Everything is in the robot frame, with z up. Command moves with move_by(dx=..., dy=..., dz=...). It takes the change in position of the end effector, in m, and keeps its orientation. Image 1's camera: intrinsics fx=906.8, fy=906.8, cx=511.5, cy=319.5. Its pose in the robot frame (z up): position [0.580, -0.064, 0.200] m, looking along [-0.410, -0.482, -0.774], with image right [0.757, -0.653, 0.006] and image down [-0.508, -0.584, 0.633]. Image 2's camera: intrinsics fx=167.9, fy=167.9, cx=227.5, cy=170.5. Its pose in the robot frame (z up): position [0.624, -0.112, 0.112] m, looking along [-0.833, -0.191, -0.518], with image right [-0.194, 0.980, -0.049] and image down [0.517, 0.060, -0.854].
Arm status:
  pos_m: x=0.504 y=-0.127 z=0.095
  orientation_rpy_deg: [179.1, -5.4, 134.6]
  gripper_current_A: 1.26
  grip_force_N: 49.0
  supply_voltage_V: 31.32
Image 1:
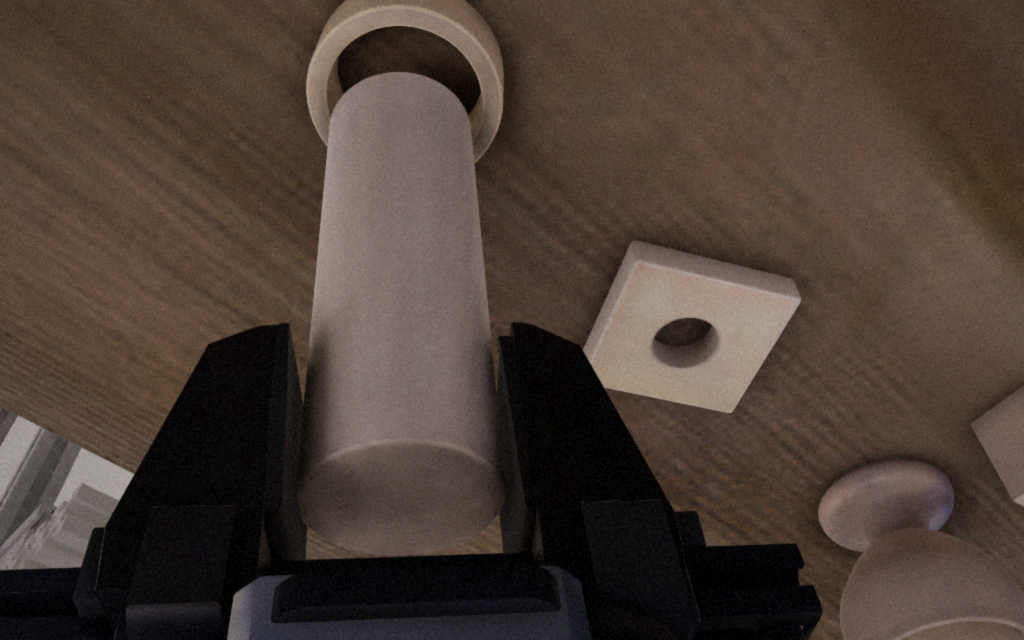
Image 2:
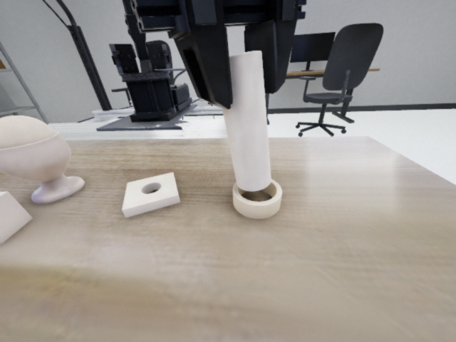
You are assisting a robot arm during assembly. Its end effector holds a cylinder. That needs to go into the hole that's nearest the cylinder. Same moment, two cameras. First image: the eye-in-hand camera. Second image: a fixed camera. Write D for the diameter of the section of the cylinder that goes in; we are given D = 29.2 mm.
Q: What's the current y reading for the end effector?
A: -0.127 m
